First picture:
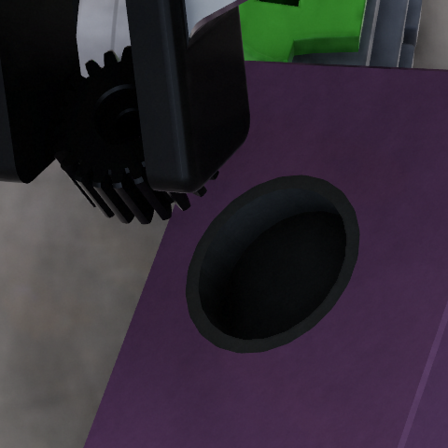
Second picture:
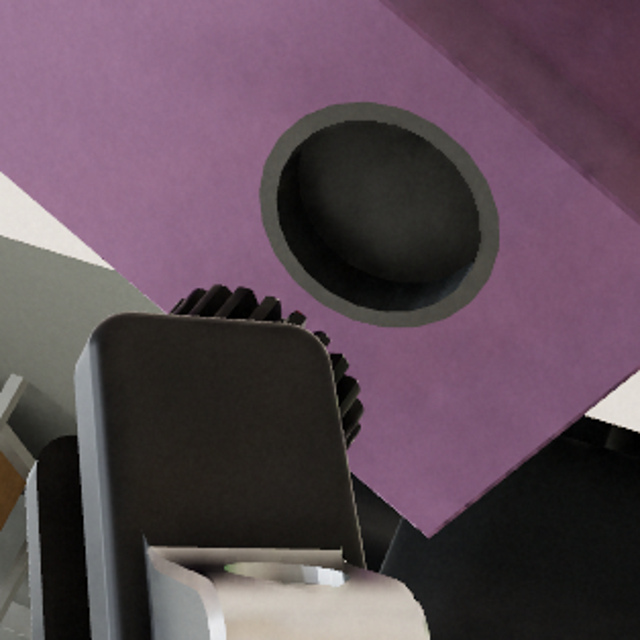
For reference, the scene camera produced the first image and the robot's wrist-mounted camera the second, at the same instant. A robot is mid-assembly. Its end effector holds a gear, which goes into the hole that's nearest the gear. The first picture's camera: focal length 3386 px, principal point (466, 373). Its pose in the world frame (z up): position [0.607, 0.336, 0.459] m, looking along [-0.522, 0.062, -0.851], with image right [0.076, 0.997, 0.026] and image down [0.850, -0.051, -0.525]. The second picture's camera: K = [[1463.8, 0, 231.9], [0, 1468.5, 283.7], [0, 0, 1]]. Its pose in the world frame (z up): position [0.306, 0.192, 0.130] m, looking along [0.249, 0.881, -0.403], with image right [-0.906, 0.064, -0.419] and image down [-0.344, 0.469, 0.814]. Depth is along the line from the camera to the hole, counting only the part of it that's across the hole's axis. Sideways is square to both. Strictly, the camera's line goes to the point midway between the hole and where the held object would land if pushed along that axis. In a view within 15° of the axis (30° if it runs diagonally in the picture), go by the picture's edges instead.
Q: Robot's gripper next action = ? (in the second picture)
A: Tilt the gear's rear end 13° nearer to the camera, pivoting on its leading end. Then slide it straight in.
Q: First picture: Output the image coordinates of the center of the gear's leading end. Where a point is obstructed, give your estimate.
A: (152, 154)
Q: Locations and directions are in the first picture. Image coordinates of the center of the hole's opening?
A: (271, 263)
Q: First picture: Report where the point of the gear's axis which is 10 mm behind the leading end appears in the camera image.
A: (127, 120)
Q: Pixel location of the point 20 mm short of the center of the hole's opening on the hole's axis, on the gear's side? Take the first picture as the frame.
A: (200, 197)
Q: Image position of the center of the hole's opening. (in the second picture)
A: (375, 219)
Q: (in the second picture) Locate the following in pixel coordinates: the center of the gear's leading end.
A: (266, 370)
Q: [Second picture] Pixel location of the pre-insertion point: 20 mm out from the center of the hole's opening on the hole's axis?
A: (314, 306)
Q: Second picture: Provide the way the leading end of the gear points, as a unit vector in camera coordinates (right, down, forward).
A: [0.50, -0.61, 0.62]
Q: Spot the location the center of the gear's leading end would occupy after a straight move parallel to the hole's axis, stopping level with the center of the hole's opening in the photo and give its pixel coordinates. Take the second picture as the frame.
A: (374, 218)
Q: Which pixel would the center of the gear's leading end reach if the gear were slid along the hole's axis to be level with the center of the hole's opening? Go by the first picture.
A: (271, 264)
